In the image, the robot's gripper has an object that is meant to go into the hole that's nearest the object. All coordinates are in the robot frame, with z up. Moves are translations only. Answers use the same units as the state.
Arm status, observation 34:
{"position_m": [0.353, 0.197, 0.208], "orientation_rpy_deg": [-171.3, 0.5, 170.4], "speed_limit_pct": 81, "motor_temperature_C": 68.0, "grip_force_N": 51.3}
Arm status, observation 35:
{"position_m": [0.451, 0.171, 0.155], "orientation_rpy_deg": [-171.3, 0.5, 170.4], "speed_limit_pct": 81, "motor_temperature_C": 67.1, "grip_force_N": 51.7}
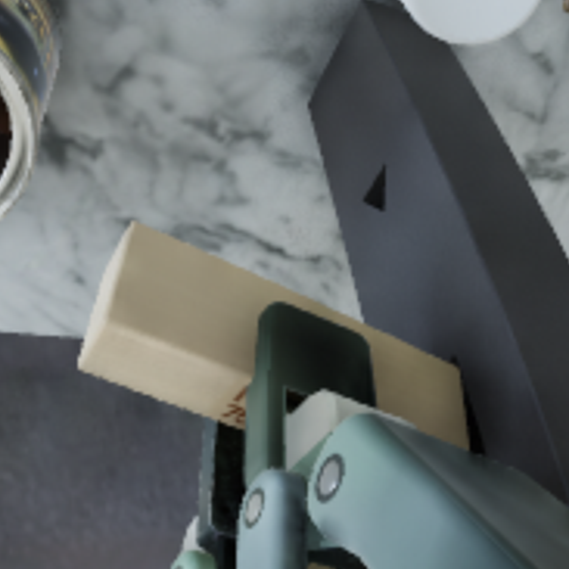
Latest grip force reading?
51.7 N
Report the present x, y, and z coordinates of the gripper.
[0.451, 0.171, 0.155]
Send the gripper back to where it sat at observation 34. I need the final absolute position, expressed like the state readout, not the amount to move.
[0.353, 0.197, 0.208]
